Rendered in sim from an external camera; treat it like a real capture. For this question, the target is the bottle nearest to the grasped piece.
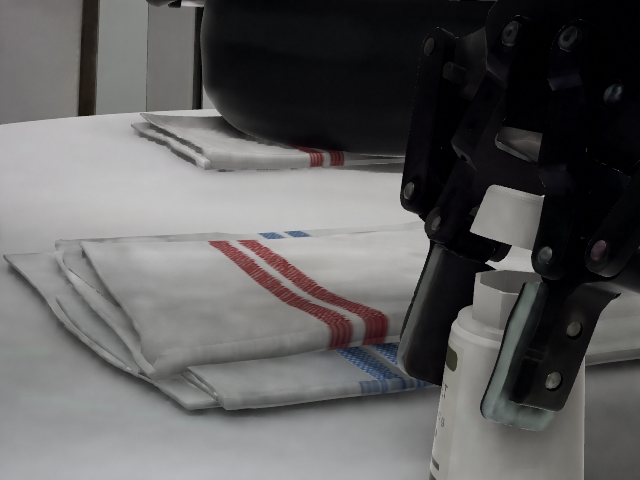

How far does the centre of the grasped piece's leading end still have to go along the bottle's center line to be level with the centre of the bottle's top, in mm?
10.0 mm
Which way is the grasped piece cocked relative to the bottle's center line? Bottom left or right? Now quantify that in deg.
10° left
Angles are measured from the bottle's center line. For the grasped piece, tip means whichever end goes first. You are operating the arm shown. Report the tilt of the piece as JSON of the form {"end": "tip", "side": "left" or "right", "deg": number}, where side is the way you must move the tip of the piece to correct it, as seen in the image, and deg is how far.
{"end": "tip", "side": "right", "deg": 10}
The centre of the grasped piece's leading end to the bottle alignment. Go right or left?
left
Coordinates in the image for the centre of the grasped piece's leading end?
(528, 246)
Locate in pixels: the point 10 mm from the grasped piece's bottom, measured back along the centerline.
(538, 212)
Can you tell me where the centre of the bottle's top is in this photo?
(522, 282)
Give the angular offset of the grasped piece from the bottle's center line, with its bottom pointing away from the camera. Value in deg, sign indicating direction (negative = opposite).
-11
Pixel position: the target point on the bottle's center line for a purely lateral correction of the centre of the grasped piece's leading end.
(525, 247)
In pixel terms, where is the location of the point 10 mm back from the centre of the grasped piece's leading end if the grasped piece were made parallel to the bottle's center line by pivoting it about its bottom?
(532, 211)
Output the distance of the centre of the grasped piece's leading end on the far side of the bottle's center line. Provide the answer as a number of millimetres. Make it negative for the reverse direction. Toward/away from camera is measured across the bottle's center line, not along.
1.5
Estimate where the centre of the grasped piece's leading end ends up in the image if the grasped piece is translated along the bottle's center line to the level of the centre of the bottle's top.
(525, 281)
